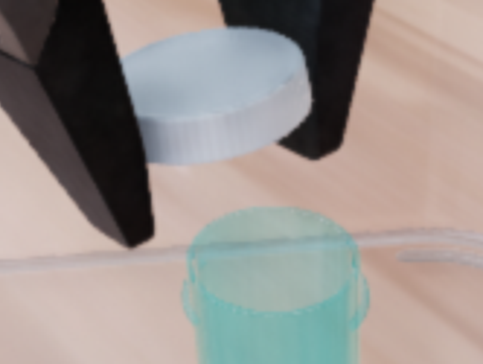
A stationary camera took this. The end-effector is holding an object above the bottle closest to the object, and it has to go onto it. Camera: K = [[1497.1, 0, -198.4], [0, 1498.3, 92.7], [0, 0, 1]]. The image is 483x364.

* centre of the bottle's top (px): [271, 257]
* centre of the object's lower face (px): [206, 115]
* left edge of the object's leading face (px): [104, 131]
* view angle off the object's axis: 63 deg
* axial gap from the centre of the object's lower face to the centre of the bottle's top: 23 mm
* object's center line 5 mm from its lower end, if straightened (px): [203, 84]
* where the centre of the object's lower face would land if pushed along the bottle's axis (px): [217, 253]
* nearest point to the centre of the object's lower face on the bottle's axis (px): [263, 118]
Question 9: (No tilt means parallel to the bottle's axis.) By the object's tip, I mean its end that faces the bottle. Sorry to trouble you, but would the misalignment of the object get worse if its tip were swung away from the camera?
No
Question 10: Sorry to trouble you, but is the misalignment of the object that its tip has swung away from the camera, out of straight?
No
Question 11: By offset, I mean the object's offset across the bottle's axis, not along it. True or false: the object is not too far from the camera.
False
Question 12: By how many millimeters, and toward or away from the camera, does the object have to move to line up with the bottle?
1 mm toward the camera.
